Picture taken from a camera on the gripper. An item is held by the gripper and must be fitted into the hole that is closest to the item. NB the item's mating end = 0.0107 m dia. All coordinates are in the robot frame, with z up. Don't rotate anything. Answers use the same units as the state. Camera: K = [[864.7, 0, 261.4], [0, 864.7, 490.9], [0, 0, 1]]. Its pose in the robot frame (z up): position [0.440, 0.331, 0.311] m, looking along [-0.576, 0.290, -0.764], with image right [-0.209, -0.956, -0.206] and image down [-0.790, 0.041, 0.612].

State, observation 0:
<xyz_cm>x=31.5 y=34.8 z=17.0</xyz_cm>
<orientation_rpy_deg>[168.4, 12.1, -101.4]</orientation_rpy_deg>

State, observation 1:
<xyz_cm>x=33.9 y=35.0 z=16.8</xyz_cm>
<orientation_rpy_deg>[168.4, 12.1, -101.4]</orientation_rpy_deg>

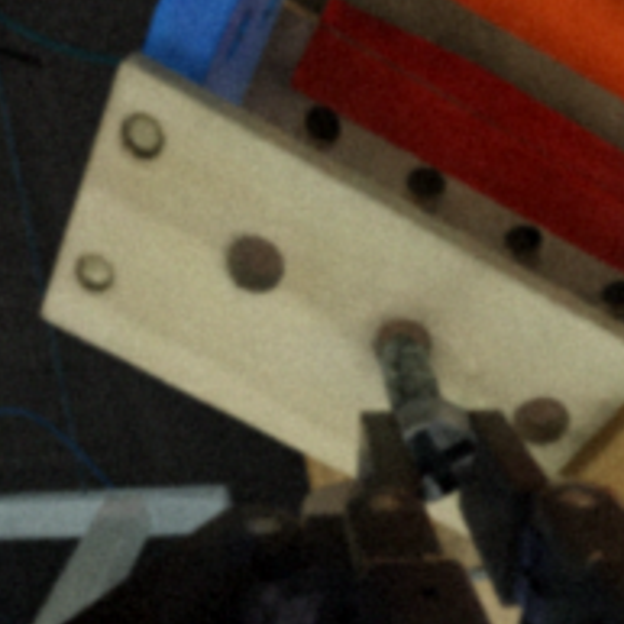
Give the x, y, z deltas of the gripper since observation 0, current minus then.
x=2.4 y=0.2 z=-0.2
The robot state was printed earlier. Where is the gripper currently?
x=33.9 y=35.0 z=16.8
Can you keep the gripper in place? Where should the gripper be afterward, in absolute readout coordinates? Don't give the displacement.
x=33.9 y=35.0 z=16.8
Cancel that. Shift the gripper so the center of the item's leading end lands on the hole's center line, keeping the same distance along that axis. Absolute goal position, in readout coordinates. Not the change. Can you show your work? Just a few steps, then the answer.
Now at x=33.9 y=35.0 z=16.8
Move by x=-0.2 y=0.0 z=0.0
x: 33.9 - 0.2 = 33.7
y: 35.0 + 0.0 = 35.0
z: 16.8 + 0.0 = 16.8
Answer: x=33.7 y=35.0 z=16.8
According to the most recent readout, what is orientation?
[168.4, 12.1, -101.4]
